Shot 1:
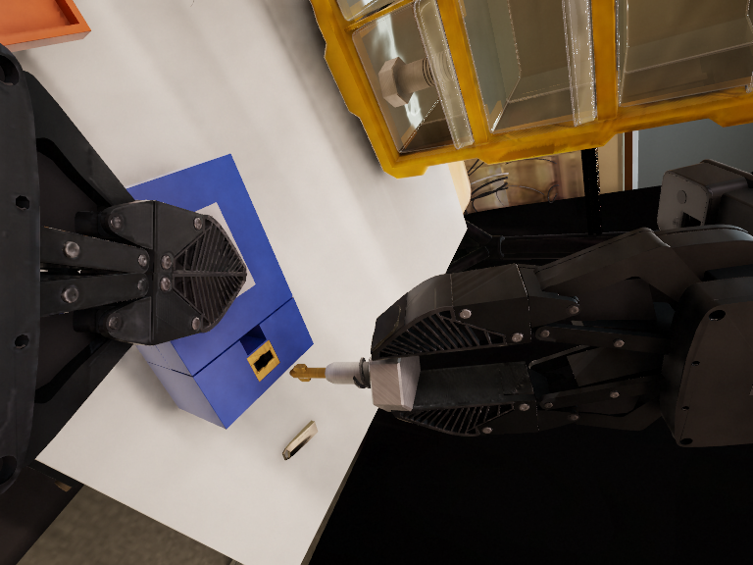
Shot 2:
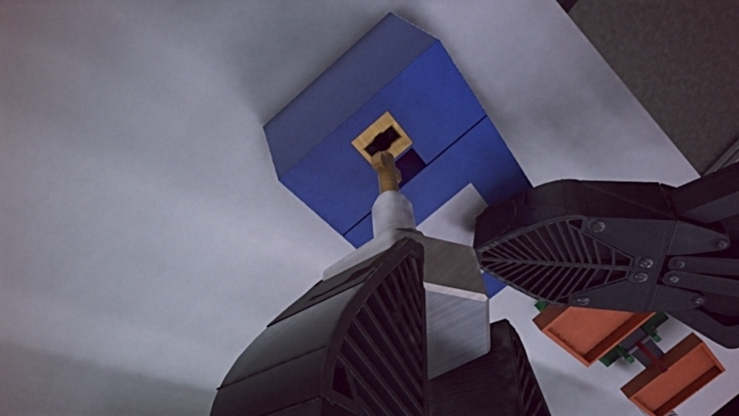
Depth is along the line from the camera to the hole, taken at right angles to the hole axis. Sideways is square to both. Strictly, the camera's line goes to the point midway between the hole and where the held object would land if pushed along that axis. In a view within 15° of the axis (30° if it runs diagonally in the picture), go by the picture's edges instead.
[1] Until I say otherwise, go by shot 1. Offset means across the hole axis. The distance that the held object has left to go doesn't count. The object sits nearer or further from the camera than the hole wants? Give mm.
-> Further, 6.3 mm.

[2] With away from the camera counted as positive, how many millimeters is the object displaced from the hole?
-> 6.3 mm

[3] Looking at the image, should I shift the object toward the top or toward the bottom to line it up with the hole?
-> Shift it toward the top of the image.

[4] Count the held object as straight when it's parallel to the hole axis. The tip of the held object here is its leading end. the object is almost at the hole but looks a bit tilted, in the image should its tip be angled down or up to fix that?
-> its tip should be angled up.

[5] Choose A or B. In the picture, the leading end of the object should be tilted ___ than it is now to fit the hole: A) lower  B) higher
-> B

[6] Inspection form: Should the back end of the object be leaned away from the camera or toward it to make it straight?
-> The back end should be leaned 11° toward the camera.
